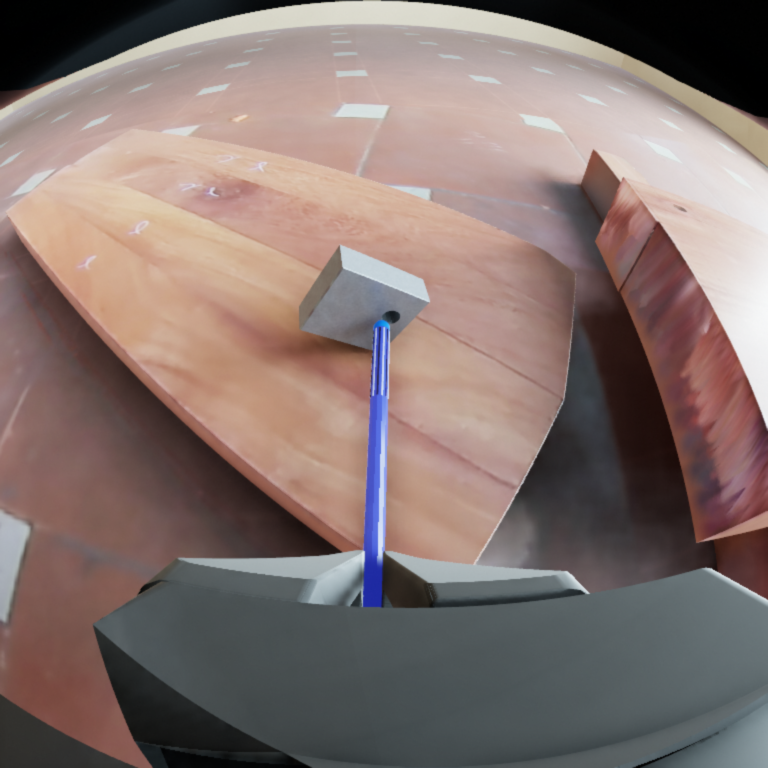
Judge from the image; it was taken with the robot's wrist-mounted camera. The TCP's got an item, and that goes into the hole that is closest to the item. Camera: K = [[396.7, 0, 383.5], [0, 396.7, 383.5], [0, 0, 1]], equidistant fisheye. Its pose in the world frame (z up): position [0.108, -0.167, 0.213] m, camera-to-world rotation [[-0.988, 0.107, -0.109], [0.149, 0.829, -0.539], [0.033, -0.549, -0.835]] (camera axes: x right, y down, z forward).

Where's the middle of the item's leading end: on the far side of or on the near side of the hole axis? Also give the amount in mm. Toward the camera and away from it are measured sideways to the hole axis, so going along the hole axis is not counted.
near side, 0.9 mm
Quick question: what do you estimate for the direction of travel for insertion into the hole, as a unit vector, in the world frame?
[0.00, -1.00, 0.00]
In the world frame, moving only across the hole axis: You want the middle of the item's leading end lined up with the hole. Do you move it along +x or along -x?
-x
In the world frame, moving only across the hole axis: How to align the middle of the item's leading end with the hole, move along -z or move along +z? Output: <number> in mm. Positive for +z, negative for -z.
-0.1
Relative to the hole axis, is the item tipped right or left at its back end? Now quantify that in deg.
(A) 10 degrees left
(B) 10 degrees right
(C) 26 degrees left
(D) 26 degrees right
A
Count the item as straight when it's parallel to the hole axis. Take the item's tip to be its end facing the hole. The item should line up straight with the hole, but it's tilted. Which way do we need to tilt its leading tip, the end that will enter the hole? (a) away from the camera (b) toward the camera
b
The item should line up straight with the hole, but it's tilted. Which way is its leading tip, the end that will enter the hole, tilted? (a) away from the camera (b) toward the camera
a
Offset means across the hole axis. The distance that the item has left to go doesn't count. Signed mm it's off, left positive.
4.3 mm
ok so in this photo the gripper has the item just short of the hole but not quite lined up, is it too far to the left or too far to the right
too far to the left
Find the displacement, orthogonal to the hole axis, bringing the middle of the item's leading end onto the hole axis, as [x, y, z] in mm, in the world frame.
[-4.4, 0.0, -0.1]
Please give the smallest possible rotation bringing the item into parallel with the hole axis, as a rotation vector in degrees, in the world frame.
[-1, 0, 10]
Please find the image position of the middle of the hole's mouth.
x=390, y=317
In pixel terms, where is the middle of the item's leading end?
x=381, y=324
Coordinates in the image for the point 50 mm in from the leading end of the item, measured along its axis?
x=377, y=431
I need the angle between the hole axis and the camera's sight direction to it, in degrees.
48 degrees
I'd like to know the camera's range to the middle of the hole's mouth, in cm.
16.8 cm
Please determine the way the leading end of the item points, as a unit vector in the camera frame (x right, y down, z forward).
[0.02, -0.82, 0.57]
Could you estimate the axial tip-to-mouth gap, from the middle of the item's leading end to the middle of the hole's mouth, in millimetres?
3.5 mm
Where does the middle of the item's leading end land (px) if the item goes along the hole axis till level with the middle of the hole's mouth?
x=380, y=318
